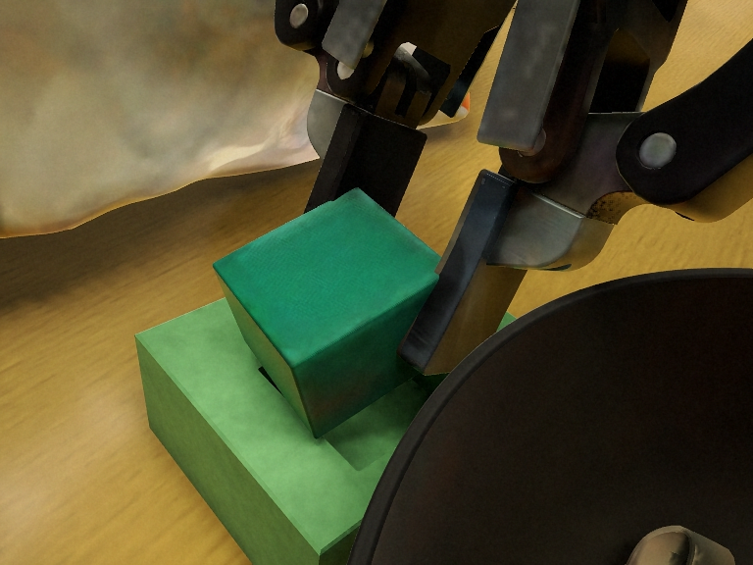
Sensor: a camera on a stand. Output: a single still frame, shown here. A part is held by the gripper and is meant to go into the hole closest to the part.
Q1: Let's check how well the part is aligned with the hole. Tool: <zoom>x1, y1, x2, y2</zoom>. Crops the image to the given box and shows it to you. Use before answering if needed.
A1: <zoom>120, 125, 560, 565</zoom>
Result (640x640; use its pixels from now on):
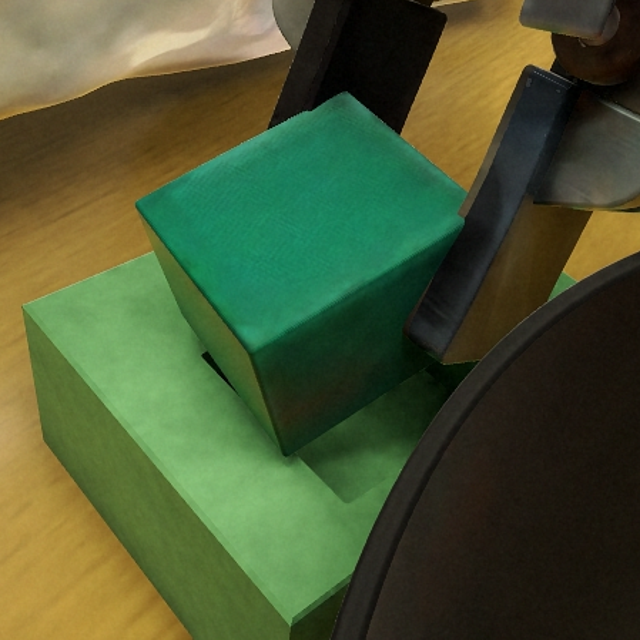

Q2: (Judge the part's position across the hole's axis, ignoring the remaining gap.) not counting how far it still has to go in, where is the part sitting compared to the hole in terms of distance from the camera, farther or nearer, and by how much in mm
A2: farther, 1.5 mm

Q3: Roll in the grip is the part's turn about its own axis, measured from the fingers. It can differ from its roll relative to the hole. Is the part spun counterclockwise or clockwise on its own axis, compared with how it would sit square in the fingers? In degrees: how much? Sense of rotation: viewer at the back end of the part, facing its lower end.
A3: 9 deg clockwise

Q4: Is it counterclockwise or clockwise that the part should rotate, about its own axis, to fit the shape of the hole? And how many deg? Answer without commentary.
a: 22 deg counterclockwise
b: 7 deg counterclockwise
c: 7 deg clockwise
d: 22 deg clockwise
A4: b

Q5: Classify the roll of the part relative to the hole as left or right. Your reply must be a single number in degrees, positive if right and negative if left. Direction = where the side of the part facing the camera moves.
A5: -7

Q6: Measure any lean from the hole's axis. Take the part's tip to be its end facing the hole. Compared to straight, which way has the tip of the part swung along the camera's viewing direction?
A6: Away from the camera

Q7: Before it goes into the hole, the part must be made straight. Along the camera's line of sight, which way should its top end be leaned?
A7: Away from the camera

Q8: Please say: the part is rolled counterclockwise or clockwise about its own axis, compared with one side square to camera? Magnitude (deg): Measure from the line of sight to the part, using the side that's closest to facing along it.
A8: 23 deg counterclockwise

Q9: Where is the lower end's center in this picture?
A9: x=332, y=320

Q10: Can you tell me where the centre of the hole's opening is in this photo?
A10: x=367, y=367

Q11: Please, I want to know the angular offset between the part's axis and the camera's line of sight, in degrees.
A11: 38

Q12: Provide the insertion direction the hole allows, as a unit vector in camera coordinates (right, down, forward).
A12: [-0.11, 0.79, 0.61]

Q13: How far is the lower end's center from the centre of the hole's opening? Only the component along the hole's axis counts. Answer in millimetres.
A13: 7.1 mm

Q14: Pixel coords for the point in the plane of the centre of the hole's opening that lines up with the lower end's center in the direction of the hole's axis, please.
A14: x=328, y=354

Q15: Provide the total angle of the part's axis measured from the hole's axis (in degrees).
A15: 16
